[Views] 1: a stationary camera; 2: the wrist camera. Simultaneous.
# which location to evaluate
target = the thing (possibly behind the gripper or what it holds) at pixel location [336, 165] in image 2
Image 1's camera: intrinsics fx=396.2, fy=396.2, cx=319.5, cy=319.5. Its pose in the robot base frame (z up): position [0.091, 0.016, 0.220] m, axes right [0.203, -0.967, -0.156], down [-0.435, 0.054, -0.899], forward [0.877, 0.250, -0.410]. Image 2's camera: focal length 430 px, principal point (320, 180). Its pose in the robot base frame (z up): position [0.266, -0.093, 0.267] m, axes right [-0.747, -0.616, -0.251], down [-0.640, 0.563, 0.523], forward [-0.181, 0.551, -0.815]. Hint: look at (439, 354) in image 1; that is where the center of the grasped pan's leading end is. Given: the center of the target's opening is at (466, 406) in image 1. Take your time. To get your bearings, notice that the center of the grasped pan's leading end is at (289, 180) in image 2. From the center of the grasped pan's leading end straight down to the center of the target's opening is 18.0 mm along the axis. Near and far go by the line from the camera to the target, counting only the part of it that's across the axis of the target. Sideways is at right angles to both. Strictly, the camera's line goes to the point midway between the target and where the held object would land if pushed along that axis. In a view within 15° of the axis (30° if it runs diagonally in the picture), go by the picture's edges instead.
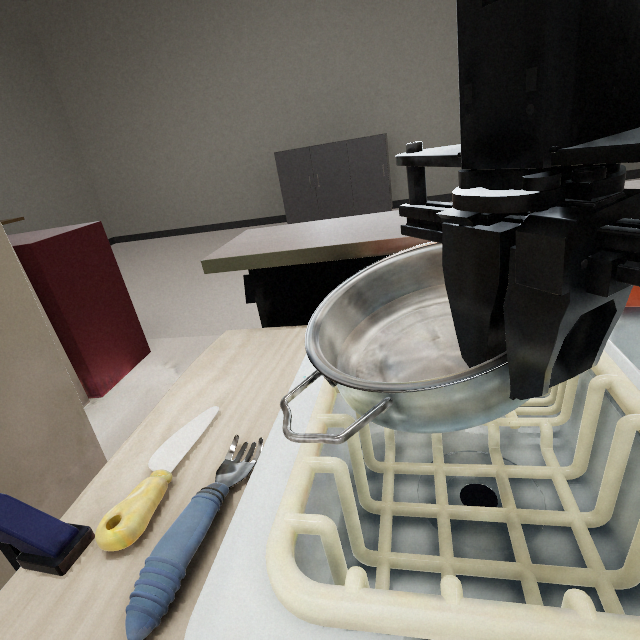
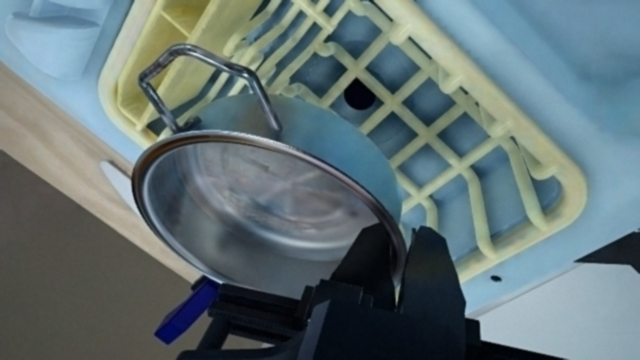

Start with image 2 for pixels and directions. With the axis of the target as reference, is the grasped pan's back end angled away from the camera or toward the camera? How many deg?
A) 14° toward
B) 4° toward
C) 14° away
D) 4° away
C
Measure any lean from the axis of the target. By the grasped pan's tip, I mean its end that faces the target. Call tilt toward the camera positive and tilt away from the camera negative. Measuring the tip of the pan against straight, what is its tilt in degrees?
+14°
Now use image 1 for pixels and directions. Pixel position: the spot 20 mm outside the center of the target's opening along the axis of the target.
(465, 365)
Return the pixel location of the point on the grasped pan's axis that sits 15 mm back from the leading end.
(431, 327)
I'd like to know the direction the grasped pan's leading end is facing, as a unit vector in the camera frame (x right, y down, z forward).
[0.38, 0.79, 0.48]
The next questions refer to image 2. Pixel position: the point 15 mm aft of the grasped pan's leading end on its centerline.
(277, 209)
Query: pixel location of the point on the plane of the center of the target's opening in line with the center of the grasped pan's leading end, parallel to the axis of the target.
(302, 159)
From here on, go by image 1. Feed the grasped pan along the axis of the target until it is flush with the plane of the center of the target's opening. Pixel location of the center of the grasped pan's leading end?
(441, 389)
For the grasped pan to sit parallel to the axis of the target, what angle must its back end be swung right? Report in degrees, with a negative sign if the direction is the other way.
11
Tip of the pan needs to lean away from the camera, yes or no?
No
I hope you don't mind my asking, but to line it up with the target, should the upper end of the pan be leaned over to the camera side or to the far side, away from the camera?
Far side
